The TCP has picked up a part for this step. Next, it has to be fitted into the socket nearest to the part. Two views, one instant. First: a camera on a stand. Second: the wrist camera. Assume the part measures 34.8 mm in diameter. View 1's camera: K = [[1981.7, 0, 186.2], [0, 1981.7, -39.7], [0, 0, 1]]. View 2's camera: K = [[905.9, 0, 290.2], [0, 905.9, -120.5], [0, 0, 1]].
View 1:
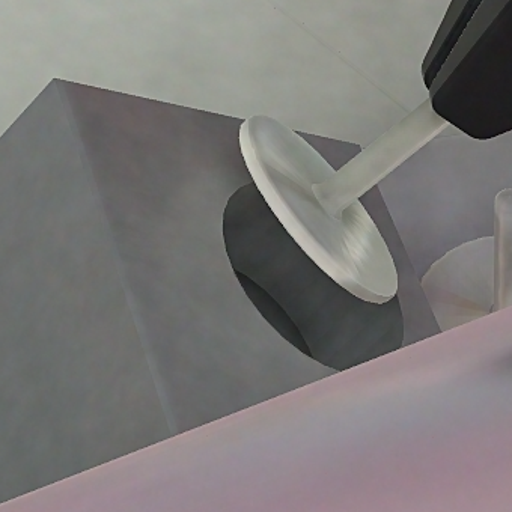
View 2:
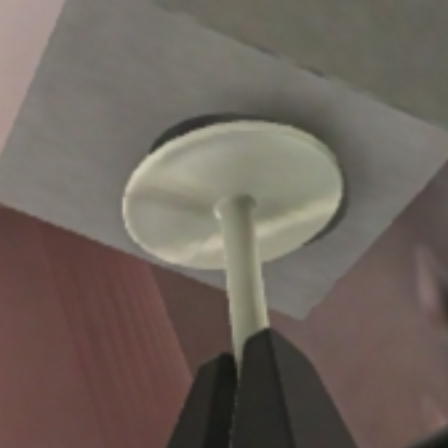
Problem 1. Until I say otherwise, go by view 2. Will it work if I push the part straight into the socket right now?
No. Tilt the part's tail end 16° to the left, pivoting on its leading end. Move the part 1.9 mm to the right and 7.0 mm further from the camera. Then guide it straight in.

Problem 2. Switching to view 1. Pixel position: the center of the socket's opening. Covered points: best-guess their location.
(314, 274)

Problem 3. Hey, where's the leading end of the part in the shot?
(313, 211)

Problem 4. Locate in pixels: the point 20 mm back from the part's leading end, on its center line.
(412, 132)

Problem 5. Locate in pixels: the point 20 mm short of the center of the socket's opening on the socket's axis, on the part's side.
(397, 199)

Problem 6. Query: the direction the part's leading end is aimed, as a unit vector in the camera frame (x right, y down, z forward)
[-0.73, 0.63, 0.25]

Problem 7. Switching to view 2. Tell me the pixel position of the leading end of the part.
(233, 193)

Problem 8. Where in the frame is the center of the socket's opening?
(247, 185)

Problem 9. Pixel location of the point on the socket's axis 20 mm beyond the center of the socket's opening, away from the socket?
(224, 293)

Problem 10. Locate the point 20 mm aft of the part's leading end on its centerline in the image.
(248, 311)

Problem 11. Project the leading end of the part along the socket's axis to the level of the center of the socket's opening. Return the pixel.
(241, 157)

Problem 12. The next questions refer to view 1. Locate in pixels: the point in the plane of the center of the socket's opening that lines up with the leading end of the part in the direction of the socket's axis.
(284, 238)
